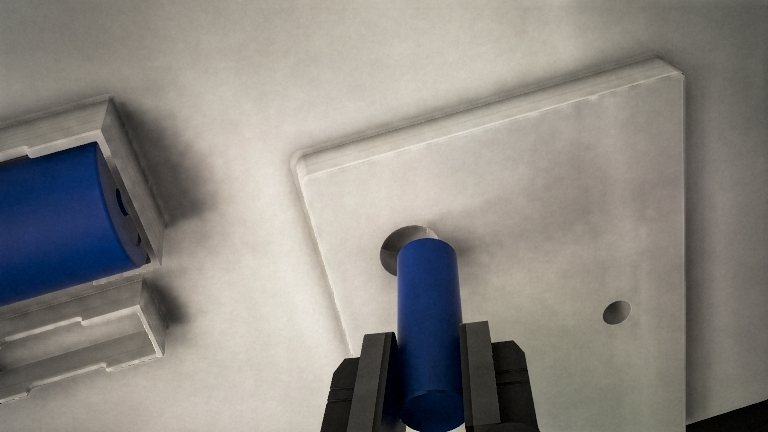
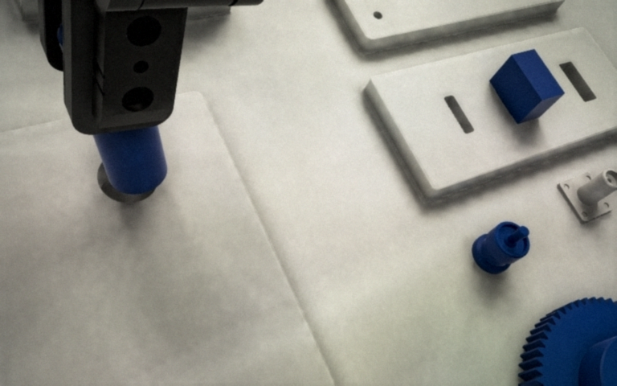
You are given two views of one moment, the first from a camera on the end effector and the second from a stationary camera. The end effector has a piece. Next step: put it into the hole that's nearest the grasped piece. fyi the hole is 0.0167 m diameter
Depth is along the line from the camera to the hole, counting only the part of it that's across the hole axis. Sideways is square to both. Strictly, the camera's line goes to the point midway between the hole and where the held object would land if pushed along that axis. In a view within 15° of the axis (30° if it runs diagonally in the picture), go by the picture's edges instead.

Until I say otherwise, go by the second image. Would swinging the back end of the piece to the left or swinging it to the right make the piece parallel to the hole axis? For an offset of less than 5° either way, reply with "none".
right
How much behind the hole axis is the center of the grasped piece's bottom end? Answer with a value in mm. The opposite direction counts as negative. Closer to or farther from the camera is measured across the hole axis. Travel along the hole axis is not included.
-2
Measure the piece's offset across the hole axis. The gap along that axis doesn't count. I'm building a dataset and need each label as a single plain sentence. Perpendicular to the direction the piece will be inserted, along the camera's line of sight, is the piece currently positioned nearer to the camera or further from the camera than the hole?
It is positioned nearer to the camera.
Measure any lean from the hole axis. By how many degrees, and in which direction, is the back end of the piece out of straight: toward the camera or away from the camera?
10°, away from the camera
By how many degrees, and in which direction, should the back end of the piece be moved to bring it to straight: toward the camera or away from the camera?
10°, toward the camera
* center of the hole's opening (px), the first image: (410, 252)
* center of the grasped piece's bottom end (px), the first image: (427, 258)
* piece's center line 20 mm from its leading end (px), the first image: (429, 314)
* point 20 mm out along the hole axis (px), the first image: (428, 293)
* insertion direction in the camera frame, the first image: [-0.20, -0.49, 0.85]
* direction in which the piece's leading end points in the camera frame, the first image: [0.01, -0.65, 0.76]
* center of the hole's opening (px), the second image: (128, 176)
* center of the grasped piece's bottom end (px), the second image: (138, 172)
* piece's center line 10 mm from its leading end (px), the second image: (131, 148)
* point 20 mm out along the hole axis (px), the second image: (130, 139)
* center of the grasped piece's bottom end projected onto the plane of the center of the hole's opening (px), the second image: (137, 184)
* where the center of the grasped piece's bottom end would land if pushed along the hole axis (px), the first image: (420, 244)
